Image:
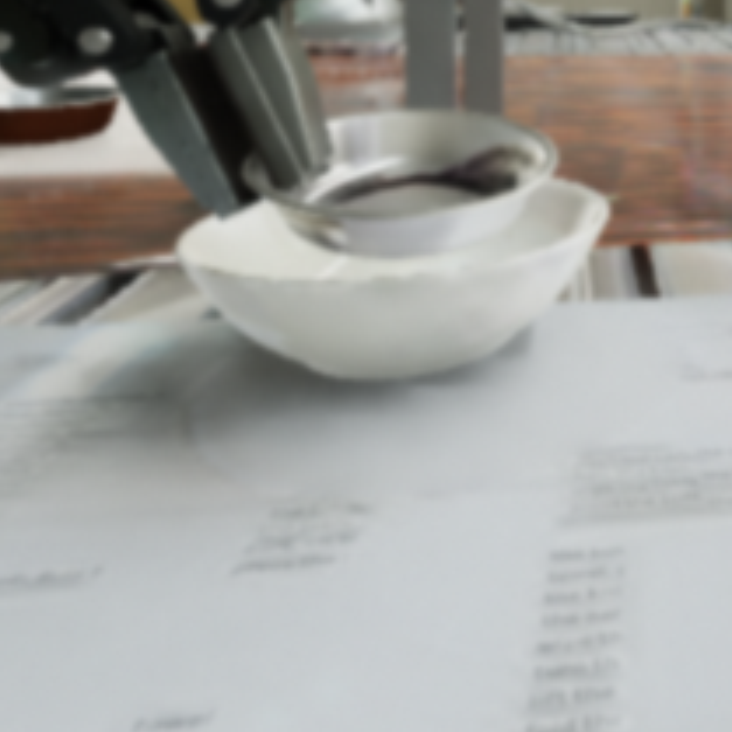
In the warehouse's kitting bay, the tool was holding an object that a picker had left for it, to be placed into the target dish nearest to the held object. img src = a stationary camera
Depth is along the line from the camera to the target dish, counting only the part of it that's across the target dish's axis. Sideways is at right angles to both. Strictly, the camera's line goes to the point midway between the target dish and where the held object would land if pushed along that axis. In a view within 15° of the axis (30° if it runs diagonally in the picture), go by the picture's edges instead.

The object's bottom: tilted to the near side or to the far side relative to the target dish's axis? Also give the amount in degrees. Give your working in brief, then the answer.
If it were straight, the object would be seen about 74° from end-on
It's seen about 65° from end-on
Its upper end leans 74 - 65 = 9° to the near side, so its bottom points to the far side
Final answer: Far side, 9°

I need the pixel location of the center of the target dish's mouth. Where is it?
(411, 217)

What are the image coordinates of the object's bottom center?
(410, 216)

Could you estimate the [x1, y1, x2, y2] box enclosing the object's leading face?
[294, 176, 516, 265]

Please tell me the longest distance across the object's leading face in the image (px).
222 px

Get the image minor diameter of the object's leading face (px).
87 px

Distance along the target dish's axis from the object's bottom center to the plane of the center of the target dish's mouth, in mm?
7.7 mm

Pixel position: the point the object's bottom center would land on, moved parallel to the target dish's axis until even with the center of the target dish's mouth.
(411, 248)
